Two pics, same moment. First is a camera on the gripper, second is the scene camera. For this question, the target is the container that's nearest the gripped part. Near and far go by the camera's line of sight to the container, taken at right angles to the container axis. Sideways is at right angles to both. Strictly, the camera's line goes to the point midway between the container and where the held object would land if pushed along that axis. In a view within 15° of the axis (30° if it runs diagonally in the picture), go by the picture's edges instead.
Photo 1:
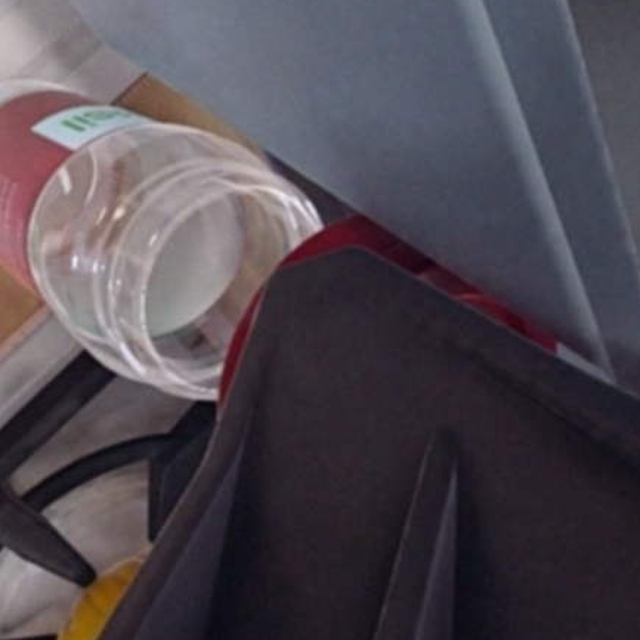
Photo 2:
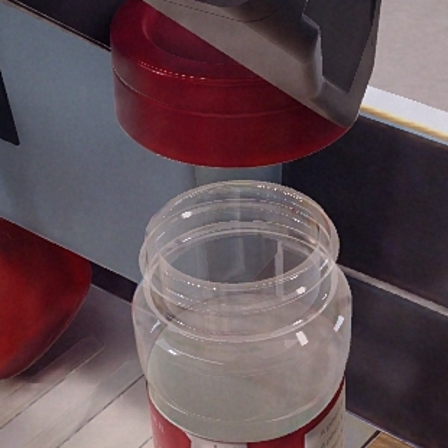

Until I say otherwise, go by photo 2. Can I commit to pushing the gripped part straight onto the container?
Yes. It's lined up and straight, so guide it straight on.
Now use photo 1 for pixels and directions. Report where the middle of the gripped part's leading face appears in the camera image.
[358, 370]
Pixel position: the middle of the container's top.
[239, 294]
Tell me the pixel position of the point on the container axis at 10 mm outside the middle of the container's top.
[273, 314]
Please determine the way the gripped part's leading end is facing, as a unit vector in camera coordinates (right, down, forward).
[-0.62, -0.38, 0.69]
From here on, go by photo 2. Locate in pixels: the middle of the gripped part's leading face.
[238, 101]
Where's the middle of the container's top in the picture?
[237, 231]
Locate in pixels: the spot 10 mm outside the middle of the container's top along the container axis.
[235, 189]
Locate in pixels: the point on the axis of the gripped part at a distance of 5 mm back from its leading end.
[237, 78]
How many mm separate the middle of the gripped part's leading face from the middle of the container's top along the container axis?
30.1 mm
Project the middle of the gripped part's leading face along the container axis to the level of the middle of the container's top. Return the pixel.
[244, 234]
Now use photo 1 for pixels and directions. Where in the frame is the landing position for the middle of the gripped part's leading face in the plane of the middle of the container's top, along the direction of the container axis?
[244, 302]
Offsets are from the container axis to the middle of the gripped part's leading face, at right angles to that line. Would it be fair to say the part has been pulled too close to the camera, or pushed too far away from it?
pushed
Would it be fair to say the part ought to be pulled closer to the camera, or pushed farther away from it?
pulled
